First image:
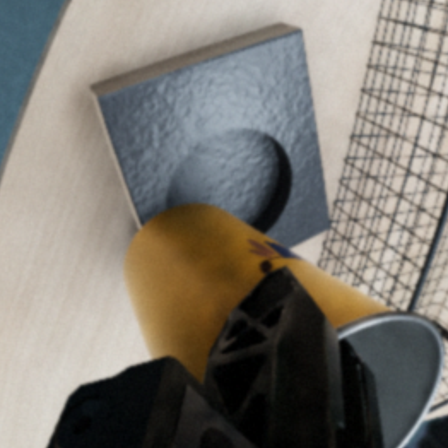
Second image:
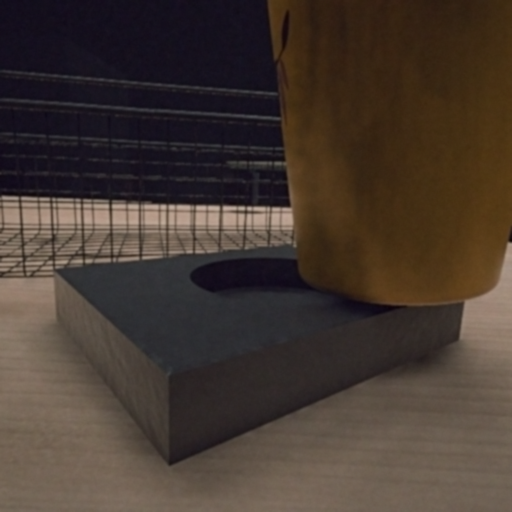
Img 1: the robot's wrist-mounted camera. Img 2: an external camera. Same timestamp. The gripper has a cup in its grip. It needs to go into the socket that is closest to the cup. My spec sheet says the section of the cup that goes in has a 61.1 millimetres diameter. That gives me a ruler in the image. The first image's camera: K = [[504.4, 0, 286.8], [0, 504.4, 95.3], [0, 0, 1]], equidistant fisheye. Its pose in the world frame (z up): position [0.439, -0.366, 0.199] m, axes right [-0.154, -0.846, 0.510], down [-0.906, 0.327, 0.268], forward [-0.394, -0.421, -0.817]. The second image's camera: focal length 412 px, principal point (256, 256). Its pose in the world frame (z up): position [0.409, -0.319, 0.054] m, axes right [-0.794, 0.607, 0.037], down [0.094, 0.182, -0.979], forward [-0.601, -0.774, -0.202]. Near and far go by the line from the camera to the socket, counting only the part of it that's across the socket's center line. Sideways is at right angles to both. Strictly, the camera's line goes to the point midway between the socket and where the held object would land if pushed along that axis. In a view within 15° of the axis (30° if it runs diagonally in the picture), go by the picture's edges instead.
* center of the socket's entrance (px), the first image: (232, 194)
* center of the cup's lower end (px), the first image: (185, 261)
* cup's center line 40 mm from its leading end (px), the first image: (224, 310)
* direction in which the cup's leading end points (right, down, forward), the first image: [-0.53, -0.20, 0.82]
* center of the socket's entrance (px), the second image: (279, 276)
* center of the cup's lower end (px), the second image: (391, 277)
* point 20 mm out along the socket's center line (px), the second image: (282, 218)
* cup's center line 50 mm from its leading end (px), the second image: (397, 113)
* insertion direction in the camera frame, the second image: [-0.04, 0.98, 0.20]
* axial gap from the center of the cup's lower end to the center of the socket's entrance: 0.004 m
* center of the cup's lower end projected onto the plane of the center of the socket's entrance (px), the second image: (390, 289)
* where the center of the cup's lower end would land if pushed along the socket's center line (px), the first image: (182, 257)
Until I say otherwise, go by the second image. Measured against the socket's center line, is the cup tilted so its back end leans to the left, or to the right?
left
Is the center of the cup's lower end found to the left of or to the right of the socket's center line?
right
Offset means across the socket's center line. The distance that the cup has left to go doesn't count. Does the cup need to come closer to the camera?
No.
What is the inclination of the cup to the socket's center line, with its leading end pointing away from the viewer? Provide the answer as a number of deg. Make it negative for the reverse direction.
+1
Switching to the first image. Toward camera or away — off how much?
11 mm away from the camera.
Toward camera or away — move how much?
11 mm toward the camera.
